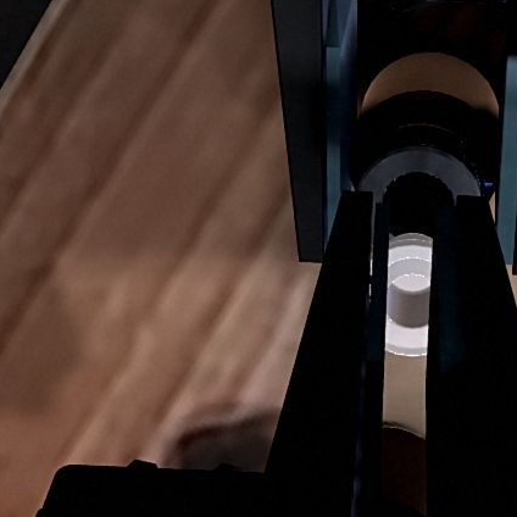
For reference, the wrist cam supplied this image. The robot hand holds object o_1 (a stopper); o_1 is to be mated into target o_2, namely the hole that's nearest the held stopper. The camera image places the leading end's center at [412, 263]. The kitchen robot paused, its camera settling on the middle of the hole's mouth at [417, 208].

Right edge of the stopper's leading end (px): [446, 268]
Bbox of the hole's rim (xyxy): [381, 174, 454, 242]
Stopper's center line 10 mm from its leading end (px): [412, 294]
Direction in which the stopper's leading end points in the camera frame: [0.03, -0.28, 0.96]
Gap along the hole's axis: 6.0 mm
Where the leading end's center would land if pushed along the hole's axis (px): [414, 247]
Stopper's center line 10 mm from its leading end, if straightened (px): [408, 292]
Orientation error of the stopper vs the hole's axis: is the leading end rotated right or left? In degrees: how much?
Left, 3 degrees
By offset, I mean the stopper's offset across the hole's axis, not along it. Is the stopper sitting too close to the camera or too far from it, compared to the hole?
Too far
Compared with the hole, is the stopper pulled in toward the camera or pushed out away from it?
Pushed out
